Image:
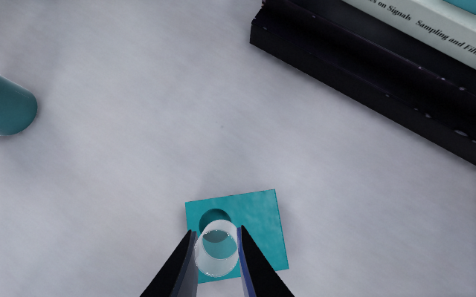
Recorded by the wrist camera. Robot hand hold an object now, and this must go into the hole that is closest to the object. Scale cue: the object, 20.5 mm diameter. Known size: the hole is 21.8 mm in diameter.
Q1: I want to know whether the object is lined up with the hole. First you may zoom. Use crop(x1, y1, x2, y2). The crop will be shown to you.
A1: crop(170, 180, 270, 280)
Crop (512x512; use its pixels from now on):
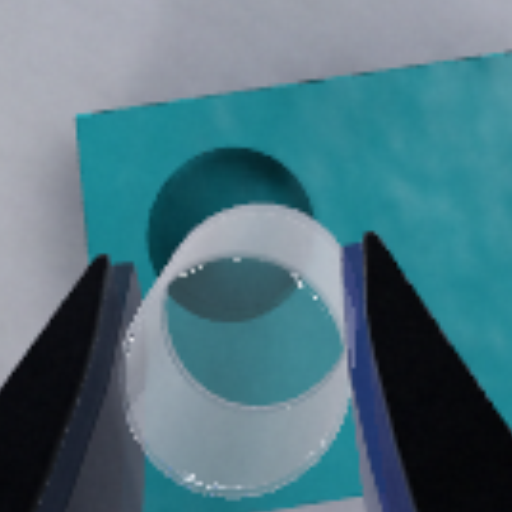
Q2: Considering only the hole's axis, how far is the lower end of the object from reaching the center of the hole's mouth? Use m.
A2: Unclear when looking along the axis: about 0.0280 to 0.0450 m. A look from the side would help.
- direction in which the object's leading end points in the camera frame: [0.00, 0.17, 0.99]
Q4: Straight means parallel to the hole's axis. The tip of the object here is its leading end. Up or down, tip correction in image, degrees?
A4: Down 3°
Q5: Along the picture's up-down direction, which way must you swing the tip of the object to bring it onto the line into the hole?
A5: Downward
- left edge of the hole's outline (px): (146, 233)
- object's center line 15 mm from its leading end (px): (246, 343)
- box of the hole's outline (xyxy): [146, 147, 315, 322]
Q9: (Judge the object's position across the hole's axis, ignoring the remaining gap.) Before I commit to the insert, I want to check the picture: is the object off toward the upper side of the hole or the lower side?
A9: It's off toward the lower side in the picture.
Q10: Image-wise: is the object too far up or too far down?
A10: Too far down
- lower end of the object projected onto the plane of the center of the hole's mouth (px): (273, 264)
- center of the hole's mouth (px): (231, 233)
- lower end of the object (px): (259, 306)
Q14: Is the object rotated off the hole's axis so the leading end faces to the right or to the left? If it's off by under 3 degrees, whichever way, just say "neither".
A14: neither
